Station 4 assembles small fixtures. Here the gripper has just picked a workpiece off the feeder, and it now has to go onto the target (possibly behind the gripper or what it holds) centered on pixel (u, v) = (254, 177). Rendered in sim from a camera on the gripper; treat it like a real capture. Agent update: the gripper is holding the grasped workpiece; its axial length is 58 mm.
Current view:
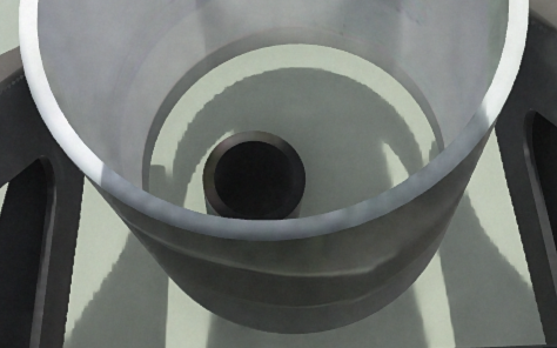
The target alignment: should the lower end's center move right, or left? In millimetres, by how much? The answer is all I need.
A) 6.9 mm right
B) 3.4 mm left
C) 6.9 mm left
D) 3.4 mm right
C
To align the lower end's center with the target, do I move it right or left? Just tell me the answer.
Left
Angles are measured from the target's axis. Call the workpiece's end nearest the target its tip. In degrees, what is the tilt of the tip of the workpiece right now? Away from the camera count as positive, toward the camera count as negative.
+2°
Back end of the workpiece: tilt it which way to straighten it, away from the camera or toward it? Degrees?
Away from the camera, 2°
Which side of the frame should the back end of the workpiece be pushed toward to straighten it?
Right
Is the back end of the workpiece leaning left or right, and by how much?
Left, 6°
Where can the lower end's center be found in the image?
[294, 175]
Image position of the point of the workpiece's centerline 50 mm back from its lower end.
[274, 31]
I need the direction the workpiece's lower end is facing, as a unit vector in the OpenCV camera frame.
[0.06, 0.31, 0.95]
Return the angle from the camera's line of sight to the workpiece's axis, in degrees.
20°
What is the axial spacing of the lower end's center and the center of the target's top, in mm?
3.4 mm
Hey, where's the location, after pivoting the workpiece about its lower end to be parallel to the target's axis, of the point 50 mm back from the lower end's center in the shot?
[317, 24]
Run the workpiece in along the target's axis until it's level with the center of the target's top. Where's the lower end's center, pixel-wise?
[293, 182]
